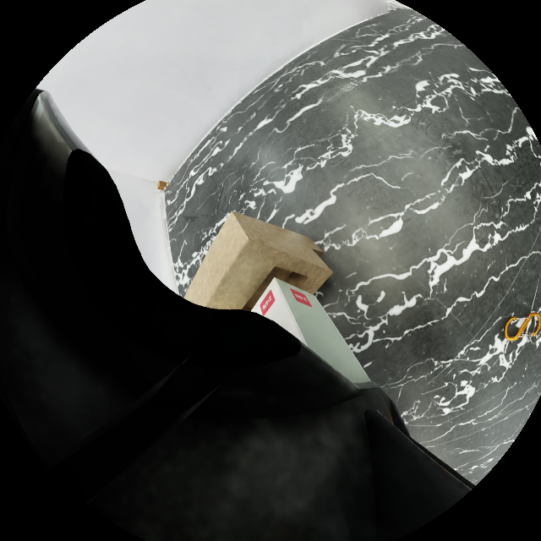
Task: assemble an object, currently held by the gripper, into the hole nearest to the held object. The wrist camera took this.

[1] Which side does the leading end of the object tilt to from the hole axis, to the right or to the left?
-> Right
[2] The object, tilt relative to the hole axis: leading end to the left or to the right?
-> Right
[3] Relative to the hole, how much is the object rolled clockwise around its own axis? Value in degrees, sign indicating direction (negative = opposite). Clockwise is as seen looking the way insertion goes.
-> +0.3
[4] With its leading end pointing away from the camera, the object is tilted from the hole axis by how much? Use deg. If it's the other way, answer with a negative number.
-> +18.2
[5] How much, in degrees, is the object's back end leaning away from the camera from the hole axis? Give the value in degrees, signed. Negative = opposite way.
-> -18.2
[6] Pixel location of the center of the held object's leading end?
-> [273, 316]
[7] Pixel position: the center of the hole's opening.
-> [271, 299]
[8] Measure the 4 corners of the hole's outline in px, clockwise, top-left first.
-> [274, 265], [309, 276], [268, 322], [233, 320]
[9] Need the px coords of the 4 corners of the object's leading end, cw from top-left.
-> [274, 276], [315, 295], [273, 346], [233, 335]
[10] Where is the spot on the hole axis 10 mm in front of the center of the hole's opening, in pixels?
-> [277, 309]
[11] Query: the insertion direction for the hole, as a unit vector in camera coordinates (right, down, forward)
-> [-0.40, -0.64, 0.65]
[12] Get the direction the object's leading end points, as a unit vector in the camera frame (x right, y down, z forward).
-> [-0.22, -0.46, 0.86]
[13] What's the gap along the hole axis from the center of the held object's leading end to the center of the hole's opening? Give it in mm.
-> 13.9 mm
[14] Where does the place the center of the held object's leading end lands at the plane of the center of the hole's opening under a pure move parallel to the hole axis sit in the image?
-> [265, 301]
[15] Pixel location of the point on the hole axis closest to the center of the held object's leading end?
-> [279, 313]
